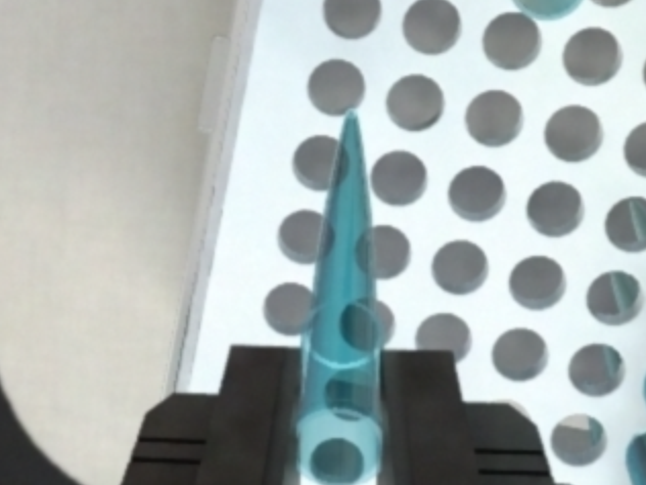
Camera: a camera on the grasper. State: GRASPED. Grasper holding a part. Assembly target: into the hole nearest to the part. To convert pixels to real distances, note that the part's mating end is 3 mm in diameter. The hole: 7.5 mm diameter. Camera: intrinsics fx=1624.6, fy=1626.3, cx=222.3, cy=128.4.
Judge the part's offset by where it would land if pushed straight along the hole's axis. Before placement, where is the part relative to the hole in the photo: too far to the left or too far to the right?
It's too far to the right.

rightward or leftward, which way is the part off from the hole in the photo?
rightward

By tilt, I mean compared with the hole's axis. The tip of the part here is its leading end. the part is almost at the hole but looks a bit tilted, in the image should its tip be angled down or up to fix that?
its tip should be angled down.

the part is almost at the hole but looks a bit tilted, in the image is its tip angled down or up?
its tip is angled up.

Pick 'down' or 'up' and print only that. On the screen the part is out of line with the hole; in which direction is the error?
down

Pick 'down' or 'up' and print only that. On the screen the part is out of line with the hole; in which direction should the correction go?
up

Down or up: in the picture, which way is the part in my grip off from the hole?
down
